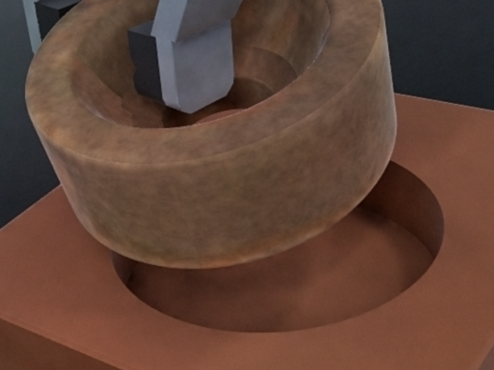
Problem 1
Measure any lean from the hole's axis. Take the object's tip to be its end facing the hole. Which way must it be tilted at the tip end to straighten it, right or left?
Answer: left
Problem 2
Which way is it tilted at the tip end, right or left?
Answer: right
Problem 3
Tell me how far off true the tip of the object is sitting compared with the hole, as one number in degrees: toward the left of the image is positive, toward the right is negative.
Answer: -7°
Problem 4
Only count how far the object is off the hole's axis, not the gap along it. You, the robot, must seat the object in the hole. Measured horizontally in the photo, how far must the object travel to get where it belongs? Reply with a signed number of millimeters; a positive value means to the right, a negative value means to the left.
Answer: +8.8 mm
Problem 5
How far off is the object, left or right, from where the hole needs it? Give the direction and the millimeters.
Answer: 8.8 mm left
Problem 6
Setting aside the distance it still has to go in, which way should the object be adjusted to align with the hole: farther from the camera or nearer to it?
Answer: Nearer
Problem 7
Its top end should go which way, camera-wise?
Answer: Away from the camera.
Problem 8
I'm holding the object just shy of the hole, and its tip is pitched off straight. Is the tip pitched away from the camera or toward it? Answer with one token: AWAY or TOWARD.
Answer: AWAY
